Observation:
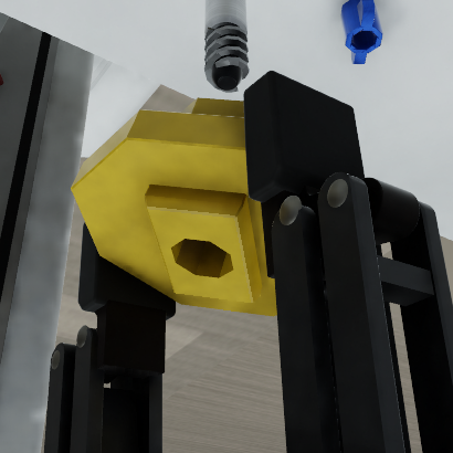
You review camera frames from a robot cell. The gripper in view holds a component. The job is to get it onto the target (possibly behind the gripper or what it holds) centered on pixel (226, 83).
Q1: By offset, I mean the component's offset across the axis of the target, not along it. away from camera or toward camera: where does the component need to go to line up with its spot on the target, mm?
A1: away from camera, 6.0 mm

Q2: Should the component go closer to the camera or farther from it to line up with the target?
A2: Farther

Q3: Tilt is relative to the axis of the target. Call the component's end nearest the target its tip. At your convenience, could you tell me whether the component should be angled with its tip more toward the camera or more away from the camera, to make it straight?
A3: Toward

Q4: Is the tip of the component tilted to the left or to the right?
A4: The tip is tilted to the right.

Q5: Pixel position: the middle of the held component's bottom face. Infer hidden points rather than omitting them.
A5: [237, 151]

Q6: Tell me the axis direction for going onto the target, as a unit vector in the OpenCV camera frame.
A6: [-0.05, -0.80, 0.60]

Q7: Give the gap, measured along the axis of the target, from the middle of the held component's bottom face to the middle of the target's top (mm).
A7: 25.2

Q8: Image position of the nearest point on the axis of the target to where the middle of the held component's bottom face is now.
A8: [228, 170]

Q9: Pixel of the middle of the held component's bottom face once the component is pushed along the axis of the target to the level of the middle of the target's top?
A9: [234, 63]
